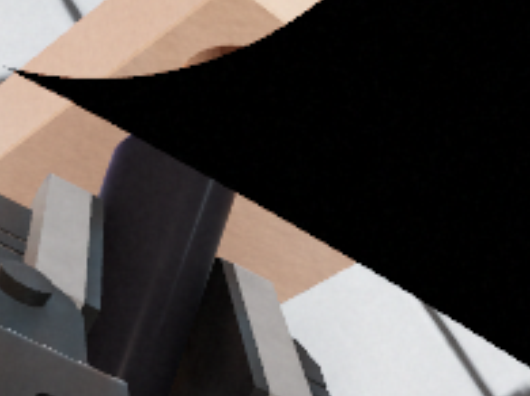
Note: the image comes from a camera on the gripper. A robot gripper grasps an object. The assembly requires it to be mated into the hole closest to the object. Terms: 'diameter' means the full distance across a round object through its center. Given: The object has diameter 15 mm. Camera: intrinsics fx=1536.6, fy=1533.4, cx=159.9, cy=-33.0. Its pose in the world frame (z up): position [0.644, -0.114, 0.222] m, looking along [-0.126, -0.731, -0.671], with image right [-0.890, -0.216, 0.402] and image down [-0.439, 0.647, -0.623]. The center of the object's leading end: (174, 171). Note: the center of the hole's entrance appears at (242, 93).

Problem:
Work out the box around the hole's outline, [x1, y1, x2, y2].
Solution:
[177, 44, 309, 140]
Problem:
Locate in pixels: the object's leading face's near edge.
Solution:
(184, 133)
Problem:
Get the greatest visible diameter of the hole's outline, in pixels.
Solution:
134
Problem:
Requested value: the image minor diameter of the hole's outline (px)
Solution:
92
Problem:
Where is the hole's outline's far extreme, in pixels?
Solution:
(230, 137)
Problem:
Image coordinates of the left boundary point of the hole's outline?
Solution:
(177, 76)
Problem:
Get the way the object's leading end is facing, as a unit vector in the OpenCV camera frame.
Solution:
[0.27, -0.69, 0.67]
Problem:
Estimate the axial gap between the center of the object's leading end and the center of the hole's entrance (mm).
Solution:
12.0
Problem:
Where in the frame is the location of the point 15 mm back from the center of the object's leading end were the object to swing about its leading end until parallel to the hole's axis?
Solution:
(146, 274)
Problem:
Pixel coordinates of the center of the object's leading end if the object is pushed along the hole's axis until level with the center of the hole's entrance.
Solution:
(195, 98)
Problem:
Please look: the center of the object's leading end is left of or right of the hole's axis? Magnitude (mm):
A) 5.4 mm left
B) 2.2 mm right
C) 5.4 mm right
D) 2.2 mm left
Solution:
A
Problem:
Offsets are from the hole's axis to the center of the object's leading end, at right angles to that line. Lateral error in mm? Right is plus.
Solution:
-5.4 mm
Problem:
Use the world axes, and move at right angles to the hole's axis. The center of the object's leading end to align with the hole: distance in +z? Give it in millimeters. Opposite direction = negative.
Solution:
+4.2
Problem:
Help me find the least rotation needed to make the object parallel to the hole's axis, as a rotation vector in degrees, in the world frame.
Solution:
[5, 0, 1]
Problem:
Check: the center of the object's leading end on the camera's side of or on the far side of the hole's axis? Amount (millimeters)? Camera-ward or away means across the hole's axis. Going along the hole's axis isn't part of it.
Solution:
2.9 mm to the far side
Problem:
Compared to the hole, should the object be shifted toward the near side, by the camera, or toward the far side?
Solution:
Toward the near side, 2.9 mm.
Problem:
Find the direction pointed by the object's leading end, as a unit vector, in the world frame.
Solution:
[-0.02, -1.00, 0.09]
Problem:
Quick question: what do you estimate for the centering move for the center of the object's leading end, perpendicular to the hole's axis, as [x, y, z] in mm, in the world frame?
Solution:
[-4.4, 0.0, 4.2]
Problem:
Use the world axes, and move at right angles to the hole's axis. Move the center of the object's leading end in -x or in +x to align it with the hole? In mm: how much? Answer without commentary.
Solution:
4.4 mm -x
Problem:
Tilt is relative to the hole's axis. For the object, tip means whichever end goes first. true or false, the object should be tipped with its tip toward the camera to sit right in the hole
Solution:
false
